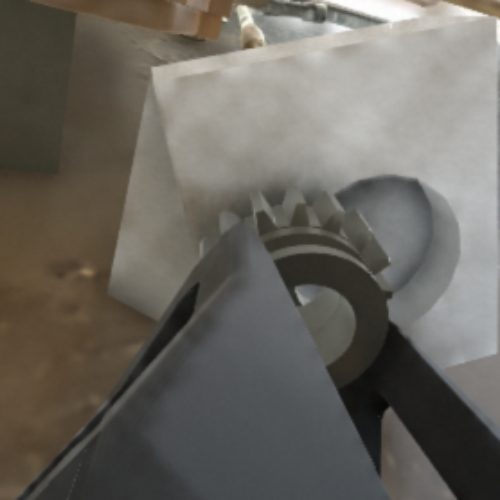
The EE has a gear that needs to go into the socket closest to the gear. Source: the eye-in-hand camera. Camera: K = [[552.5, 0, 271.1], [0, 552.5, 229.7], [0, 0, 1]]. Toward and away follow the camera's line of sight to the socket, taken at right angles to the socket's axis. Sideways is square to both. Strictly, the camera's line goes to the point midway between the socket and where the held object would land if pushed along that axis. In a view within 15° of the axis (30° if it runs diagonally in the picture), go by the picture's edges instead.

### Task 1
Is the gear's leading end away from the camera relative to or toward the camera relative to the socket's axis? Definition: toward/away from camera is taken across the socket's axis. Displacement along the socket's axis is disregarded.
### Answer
toward
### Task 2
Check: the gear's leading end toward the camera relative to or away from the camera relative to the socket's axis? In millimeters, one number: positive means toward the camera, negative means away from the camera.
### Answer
12.6
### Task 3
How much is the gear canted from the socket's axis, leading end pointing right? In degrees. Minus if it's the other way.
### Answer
5
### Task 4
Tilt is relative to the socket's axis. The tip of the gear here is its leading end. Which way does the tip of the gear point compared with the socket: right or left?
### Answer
Right
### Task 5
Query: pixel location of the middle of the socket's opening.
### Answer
[378, 260]
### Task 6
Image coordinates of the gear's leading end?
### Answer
[287, 271]
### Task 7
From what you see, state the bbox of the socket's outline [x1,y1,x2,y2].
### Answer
[292, 175, 460, 336]
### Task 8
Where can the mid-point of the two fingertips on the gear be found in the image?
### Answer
[298, 294]
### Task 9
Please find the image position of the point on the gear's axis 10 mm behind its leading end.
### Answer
[294, 295]
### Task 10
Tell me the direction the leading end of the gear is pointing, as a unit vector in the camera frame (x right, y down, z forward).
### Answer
[-0.12, -0.39, 0.91]
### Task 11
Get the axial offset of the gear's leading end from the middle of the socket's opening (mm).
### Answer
2.3
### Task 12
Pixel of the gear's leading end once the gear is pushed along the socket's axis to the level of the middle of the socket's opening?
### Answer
[284, 267]
